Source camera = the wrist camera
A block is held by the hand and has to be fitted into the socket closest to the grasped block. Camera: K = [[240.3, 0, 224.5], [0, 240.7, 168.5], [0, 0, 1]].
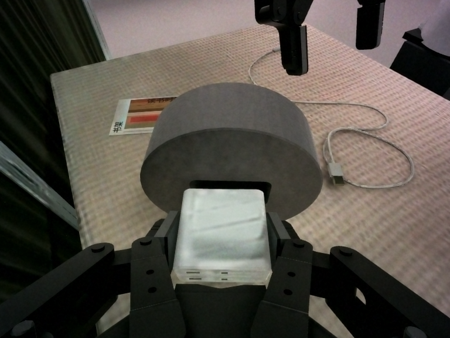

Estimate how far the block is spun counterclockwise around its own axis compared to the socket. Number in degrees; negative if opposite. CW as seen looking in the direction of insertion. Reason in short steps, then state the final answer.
Across its leading end, its midline runs from [185, 198] to [261, 199]
Matched to the socket, that would run from [185, 199] to [261, 199]
So it's rolled about 1° clockwise
=> -1
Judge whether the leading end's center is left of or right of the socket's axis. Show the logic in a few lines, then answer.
Leading end at [223, 199], socket at [230, 193]
Gap along the axis ≈ 9.3 mm
Pushed straight in, it lands at [224, 187]
Its miss has a component of 6.2 px left
Scale that way ≈ 1.39 px/mm
Offset = 6.2 / 1.39 = 4.5 mm
=> Left
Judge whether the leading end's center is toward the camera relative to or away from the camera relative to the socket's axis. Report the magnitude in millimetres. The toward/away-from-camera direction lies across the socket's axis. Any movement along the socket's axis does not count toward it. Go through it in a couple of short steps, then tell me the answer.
Leading end at [223, 199], socket at [230, 193]
Gap along the axis ≈ 9.3 mm
Pushed straight in, it lands at [224, 187]
Its miss has a component of 5.6 px toward the camera
Scale that way ≈ 0.75 px/mm
Offset = 5.6 / 0.75 = 7.5 mm
=> 7.5 mm toward
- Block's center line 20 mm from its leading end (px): [223, 226]
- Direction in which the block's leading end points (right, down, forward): [0.01, -0.78, 0.63]
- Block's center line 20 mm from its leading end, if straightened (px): [222, 226]
